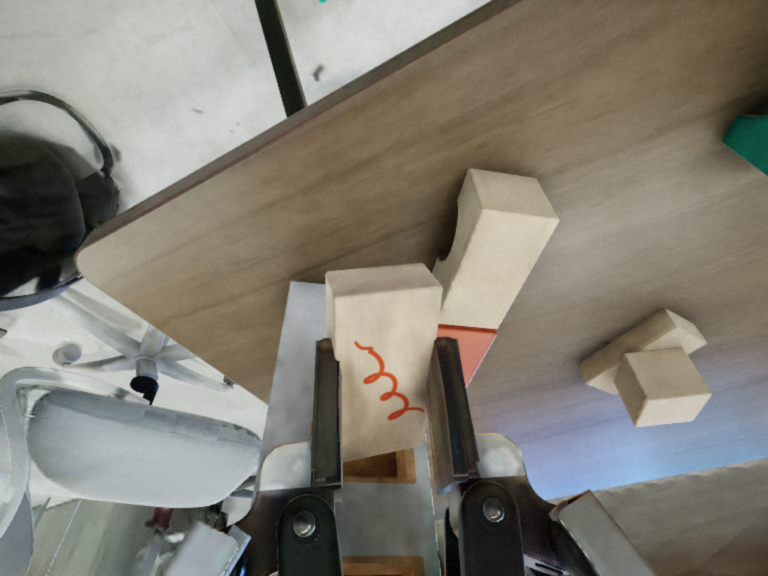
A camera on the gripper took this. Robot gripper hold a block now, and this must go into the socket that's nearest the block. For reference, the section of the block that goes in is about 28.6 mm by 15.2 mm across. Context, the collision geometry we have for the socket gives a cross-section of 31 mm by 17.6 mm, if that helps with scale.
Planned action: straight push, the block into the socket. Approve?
Not yet. Tilt the block's back end 11° to the right and 13° nearer to the camera, pivoting on its leading end. Turn it 12° clockwise, as seen from its back end. Move the block 3.0 mm to the left. Then push it straight in.

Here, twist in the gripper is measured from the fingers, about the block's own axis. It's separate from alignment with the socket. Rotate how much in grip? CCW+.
-11°

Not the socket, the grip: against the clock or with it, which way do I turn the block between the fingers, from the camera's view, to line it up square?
with

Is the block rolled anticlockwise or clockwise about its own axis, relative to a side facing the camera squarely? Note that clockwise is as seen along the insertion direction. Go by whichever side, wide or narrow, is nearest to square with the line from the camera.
anticlockwise

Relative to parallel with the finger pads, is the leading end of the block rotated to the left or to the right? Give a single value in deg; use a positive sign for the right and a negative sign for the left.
0

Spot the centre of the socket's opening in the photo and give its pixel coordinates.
[362, 451]

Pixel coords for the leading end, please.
[375, 436]

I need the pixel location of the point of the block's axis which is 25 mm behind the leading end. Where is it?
[378, 380]

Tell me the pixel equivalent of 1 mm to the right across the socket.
2.8

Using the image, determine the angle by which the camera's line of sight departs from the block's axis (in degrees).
41°

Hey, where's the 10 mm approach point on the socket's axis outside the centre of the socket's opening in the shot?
[366, 438]

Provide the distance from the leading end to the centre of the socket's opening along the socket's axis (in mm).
12.9 mm

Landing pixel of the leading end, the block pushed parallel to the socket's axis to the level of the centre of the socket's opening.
[370, 453]
